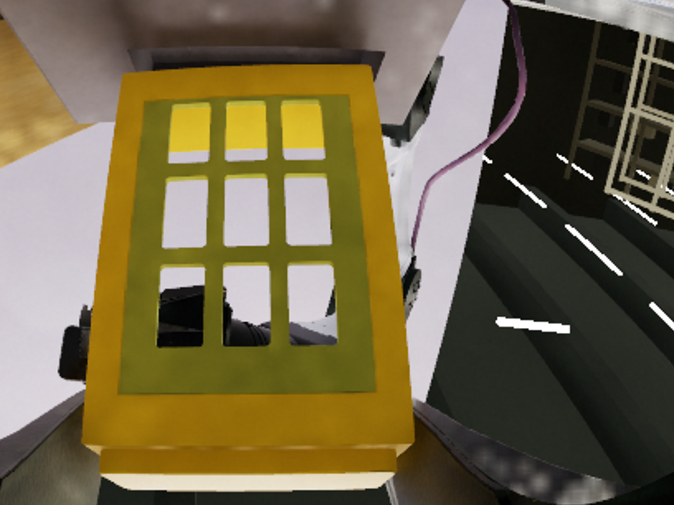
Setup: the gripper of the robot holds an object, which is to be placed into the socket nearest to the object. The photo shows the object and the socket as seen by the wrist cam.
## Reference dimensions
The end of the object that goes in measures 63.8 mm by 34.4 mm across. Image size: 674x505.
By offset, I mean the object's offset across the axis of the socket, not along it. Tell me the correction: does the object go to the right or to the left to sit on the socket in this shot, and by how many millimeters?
To the right, 2.1 millimeters
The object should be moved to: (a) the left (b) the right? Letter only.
b
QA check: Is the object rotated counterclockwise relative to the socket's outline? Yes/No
Yes
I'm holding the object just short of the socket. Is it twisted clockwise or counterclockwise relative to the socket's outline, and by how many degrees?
Counterclockwise, 2 degrees.
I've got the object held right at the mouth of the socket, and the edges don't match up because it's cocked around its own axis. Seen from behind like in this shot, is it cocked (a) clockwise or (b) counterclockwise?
b
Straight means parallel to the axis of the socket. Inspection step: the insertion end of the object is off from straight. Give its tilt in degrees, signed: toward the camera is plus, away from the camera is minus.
-15°
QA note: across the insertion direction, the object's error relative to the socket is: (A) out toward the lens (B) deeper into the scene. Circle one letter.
A
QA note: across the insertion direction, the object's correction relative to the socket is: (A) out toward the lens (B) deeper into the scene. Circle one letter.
B
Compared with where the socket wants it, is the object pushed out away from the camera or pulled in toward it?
Pulled in
